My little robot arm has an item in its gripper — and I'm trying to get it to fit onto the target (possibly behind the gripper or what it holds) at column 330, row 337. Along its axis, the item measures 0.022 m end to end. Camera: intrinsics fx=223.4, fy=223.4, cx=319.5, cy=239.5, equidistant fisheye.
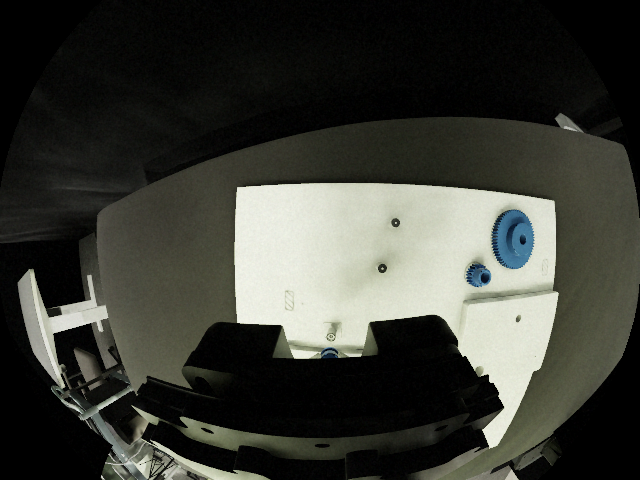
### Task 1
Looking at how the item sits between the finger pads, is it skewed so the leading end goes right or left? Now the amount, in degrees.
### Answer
Unclear from this view: probably between 18° left and 14° right. A closer look or another angle would help.
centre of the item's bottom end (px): [329, 355]
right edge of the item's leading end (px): [339, 357]
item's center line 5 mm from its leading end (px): [329, 357]
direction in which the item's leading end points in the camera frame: [0.03, 0.19, 0.98]
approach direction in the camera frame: [0.13, 0.01, 0.99]
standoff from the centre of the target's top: 33.5 mm
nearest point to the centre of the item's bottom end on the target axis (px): [327, 355]
